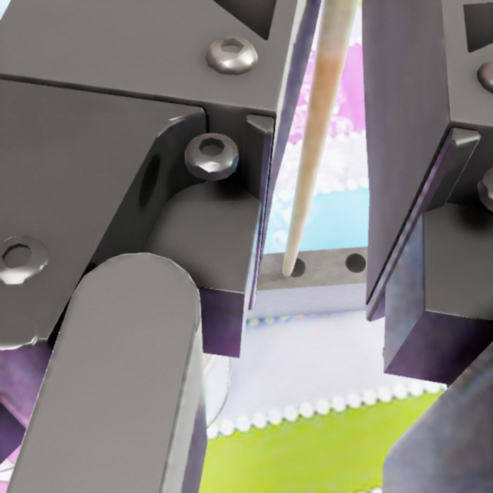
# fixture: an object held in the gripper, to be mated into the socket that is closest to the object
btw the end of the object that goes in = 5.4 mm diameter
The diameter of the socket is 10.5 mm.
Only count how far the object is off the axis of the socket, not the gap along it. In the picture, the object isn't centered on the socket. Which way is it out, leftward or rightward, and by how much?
Leftward, 3 mm

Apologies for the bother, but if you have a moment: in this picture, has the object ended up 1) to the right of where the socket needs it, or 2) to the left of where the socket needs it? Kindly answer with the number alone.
2

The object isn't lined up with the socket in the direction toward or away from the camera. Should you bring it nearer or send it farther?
Farther

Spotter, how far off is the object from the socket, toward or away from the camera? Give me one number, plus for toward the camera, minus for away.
+5 mm

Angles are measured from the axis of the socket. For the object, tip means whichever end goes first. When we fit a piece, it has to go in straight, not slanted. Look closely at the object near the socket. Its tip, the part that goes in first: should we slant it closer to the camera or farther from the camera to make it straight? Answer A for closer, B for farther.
A

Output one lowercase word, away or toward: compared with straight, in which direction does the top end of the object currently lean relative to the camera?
toward

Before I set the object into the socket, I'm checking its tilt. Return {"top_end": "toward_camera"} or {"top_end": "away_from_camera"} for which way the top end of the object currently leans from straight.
{"top_end": "toward_camera"}
